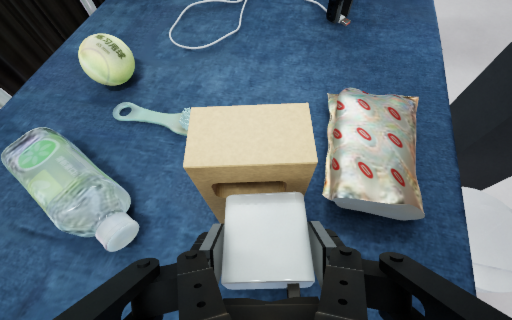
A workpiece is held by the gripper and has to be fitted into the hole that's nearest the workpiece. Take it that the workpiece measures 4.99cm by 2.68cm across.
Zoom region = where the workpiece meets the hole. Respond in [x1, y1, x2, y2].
[170, 140, 350, 320]
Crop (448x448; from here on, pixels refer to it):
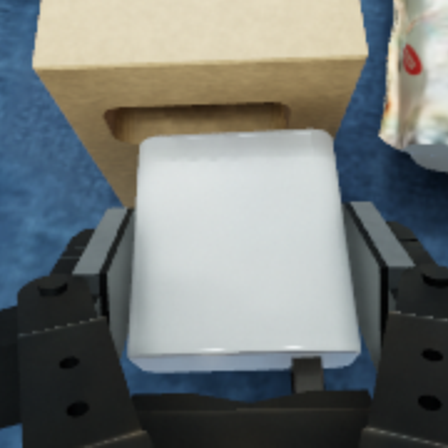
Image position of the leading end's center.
(236, 153)
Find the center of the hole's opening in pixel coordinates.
(198, 124)
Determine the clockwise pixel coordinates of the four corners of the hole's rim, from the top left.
(98, 107), (292, 101), (285, 138), (117, 144)
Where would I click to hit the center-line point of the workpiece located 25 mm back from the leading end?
(239, 246)
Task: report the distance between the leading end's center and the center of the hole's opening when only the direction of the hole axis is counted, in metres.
0.0093
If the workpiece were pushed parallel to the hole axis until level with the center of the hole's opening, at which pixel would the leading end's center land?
(234, 120)
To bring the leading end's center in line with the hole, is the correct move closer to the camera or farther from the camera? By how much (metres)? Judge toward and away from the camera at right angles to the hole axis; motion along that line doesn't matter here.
0.0020 m farther
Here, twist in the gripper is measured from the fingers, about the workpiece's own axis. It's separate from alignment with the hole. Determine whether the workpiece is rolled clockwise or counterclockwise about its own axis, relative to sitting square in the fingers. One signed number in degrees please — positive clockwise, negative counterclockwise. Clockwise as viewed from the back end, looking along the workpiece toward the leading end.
-2
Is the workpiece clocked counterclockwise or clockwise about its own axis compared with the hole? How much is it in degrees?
2° counterclockwise
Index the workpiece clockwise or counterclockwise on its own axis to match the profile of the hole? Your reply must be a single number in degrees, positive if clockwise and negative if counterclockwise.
2
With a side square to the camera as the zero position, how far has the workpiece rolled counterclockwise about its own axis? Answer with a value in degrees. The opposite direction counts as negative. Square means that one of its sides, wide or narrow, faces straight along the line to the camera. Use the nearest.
1
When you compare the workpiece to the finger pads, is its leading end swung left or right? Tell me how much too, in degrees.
0°
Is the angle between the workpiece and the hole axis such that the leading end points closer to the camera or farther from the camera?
farther
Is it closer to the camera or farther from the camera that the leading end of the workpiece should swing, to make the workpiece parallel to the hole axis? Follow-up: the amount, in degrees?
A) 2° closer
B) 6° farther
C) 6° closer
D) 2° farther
C
